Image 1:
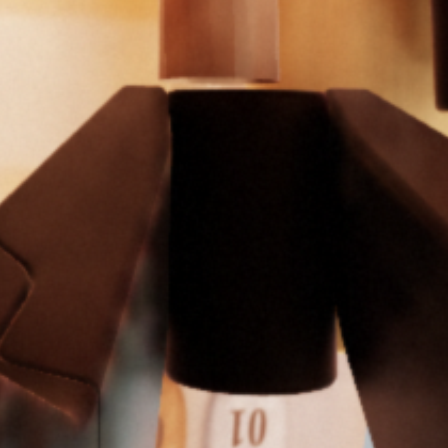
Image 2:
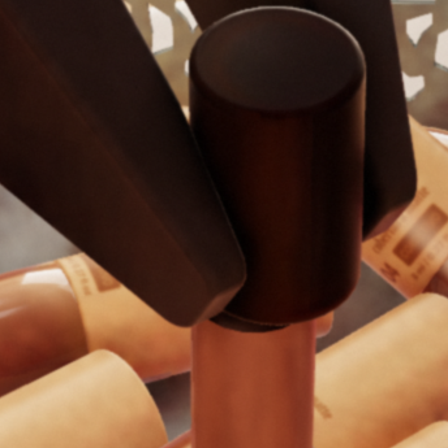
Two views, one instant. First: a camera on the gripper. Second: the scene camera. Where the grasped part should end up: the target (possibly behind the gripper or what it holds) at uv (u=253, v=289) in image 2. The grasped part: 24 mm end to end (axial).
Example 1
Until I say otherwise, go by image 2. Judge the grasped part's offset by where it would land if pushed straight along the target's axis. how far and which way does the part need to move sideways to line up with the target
1.9 mm left
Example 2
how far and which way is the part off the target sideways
1.9 mm right
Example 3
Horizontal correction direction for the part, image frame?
left
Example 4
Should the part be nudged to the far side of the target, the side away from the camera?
No
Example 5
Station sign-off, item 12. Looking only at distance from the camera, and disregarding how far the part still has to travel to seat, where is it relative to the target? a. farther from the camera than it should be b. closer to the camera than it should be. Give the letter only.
a
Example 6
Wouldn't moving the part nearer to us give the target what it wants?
Yes
